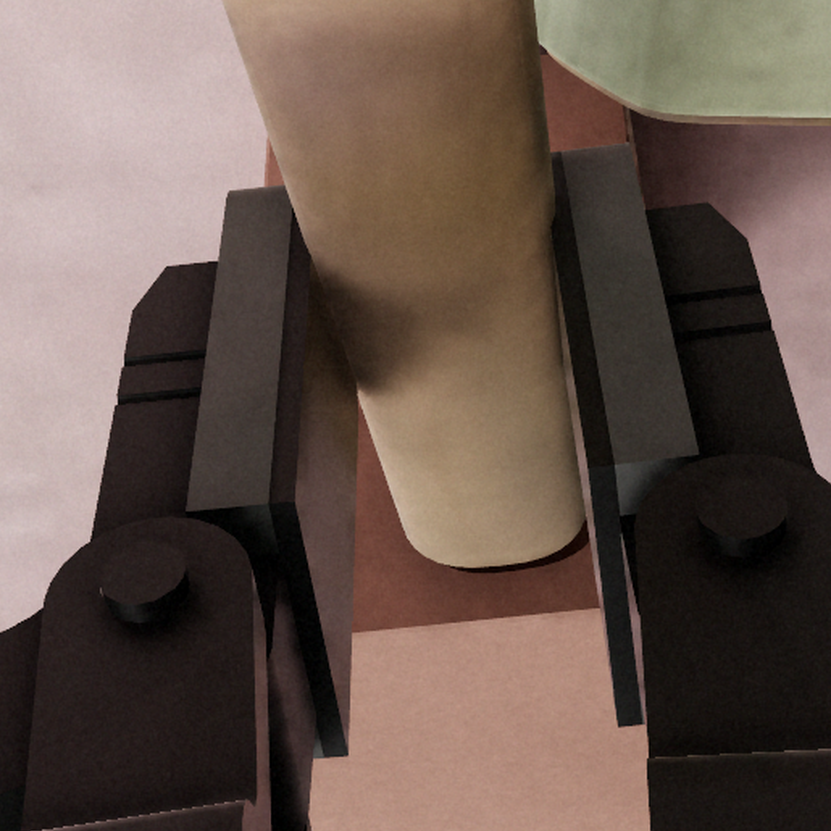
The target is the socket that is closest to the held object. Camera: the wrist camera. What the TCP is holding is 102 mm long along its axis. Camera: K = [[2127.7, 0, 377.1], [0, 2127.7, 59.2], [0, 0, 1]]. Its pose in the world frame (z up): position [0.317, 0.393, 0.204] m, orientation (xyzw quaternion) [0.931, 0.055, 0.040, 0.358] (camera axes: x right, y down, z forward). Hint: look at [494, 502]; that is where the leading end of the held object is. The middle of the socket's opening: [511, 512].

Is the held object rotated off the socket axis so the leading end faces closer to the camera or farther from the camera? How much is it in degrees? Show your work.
Leading end at [494, 502]
50 mm back along its center line: [445, 285]
If it were straight, that would be at [396, 139]
The difference has a component of 134.1 px closer to the camera
At about 9.2 px/mm, that's 134.1 / 9.2 = 14.6 mm
Its tail end leans asin(14.6 / 50) = 17° that way, so its leading end points farther from the camera
=> 17 degrees farther
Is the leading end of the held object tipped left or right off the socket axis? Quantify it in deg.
1 degree left
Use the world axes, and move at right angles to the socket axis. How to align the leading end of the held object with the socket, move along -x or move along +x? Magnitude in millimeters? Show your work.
Move right ≈ 1.4 mm, along [0.94, 0.32, -0.14]
Move farther from the camera ≈ 10.6 mm, along [-0.13, -0.04, -0.99]
x: 1.4 × 0.94 + 10.6 × -0.13 = -0.1 mm
=> 0.1 mm -x
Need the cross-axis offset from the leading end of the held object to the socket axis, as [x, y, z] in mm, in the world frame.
[0.0, 0.0, -10.7]
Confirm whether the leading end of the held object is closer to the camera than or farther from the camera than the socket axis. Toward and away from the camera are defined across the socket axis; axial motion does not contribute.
Closer
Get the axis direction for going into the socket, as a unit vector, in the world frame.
[0.32, -0.95, 0.00]
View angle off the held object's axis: 19 degrees
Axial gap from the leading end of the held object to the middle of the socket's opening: 16.9 mm
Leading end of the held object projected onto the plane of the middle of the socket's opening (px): [520, 600]
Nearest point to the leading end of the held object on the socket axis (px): [485, 414]
